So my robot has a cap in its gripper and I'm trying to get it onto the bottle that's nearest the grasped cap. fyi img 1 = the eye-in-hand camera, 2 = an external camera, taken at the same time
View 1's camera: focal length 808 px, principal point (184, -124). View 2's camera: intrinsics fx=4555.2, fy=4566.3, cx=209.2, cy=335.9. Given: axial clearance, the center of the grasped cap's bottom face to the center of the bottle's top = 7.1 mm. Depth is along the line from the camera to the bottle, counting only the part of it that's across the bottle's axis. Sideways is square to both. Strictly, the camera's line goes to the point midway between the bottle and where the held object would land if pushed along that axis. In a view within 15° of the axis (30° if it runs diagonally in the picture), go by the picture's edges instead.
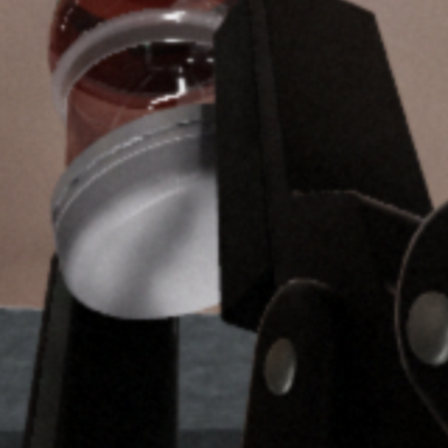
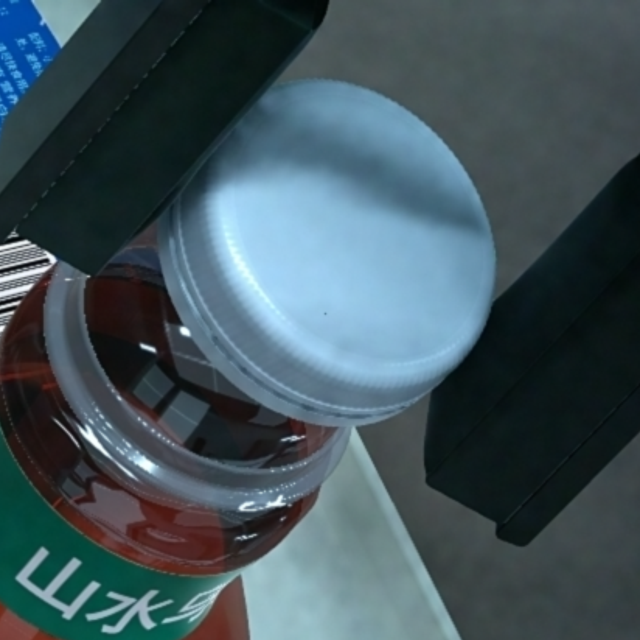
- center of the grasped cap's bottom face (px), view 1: (175, 184)
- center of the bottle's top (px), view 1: (170, 159)
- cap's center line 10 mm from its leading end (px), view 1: (191, 242)
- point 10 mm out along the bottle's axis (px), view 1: (174, 213)
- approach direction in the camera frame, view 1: [-0.08, -0.59, 0.80]
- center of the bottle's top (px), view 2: (254, 295)
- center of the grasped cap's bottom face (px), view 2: (308, 267)
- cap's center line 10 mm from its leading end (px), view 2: (350, 233)
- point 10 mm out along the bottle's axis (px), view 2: (294, 248)
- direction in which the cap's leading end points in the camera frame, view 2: [-0.48, 0.38, 0.79]
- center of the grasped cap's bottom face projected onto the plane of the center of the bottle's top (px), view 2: (280, 299)
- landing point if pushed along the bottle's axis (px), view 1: (172, 146)
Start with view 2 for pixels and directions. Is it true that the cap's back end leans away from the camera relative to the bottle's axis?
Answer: no
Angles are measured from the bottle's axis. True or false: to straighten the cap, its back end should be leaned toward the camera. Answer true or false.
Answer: false
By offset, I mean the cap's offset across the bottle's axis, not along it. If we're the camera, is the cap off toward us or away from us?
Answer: away from us
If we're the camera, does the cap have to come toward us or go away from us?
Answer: toward us
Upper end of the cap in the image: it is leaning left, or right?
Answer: right
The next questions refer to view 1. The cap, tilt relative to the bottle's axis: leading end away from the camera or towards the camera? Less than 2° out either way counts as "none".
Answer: none
